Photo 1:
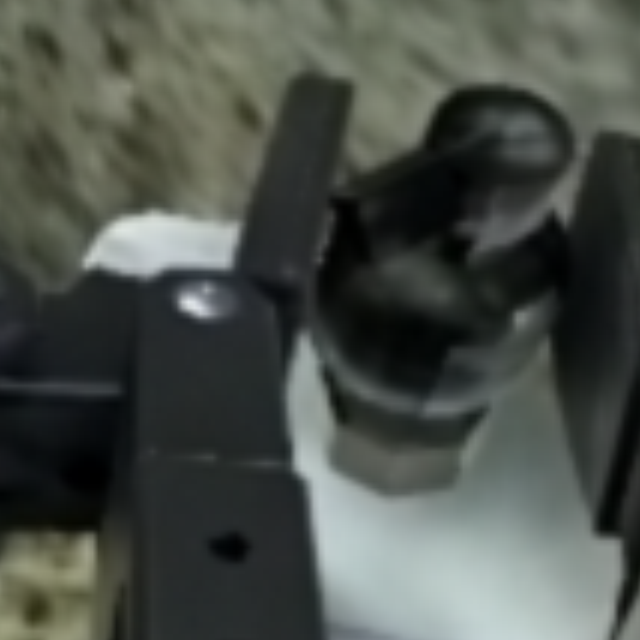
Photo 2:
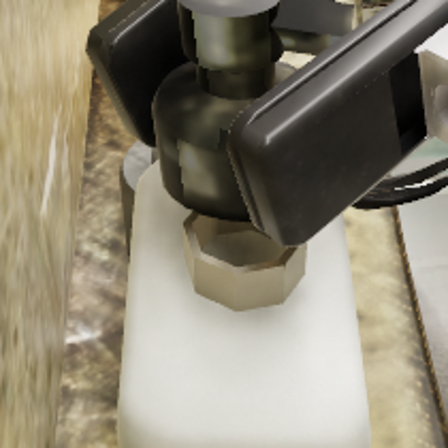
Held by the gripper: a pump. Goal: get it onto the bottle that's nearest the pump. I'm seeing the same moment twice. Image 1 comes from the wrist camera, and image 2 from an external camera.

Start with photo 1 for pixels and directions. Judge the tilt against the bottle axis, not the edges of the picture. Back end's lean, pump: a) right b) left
a

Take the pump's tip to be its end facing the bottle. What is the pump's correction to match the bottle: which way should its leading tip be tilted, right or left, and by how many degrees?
Right, 7 degrees
